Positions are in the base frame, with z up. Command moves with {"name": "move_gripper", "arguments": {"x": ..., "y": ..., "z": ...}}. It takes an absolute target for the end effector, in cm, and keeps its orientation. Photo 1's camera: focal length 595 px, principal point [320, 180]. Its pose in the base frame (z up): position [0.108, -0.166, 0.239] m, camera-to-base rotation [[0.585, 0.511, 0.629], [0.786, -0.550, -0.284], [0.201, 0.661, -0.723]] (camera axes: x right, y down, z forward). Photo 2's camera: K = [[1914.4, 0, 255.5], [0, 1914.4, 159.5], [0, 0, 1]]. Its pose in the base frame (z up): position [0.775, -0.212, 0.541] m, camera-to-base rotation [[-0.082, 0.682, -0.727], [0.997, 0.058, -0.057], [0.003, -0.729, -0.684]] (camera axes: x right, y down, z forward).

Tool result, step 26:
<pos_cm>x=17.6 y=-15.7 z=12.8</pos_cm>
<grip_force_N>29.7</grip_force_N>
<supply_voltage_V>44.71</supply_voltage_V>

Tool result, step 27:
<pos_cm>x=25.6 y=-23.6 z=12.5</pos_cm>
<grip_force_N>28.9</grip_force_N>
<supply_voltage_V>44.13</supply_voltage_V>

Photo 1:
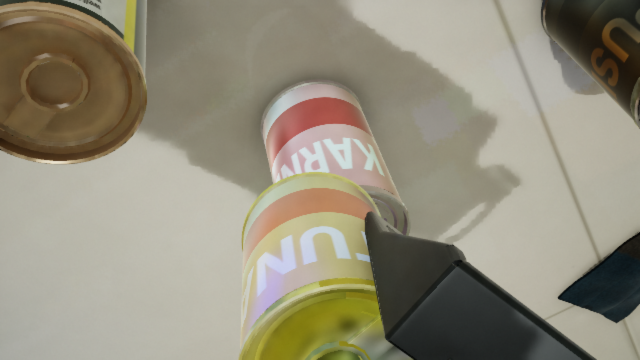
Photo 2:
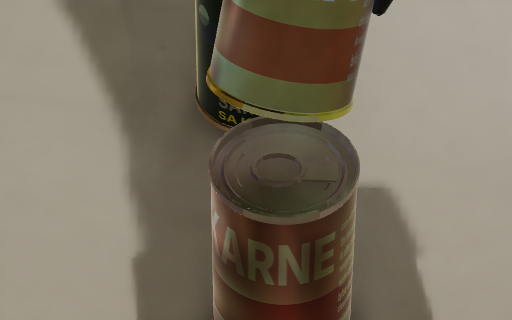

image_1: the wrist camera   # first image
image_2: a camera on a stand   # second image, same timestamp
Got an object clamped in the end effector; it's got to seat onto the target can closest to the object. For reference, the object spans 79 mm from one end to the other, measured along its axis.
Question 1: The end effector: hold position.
{"name": "move_gripper", "arguments": {"x": 25.6, "y": -23.6, "z": 12.5}}
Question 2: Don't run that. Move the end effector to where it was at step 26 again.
{"name": "move_gripper", "arguments": {"x": 17.6, "y": -15.7, "z": 12.8}}
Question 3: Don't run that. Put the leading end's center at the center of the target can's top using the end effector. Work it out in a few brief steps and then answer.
Now at x=25.6 y=-23.6 z=12.5
Move by x=2.5 y=0.4 z=-1.2
x: 25.6 + 2.5 = 28.1
y: -23.6 + 0.4 = -23.2
z: 12.5 - 1.2 = 11.3
=> {"name": "move_gripper", "arguments": {"x": 28.1, "y": -23.2, "z": 11.3}}
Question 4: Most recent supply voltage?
44.13 V
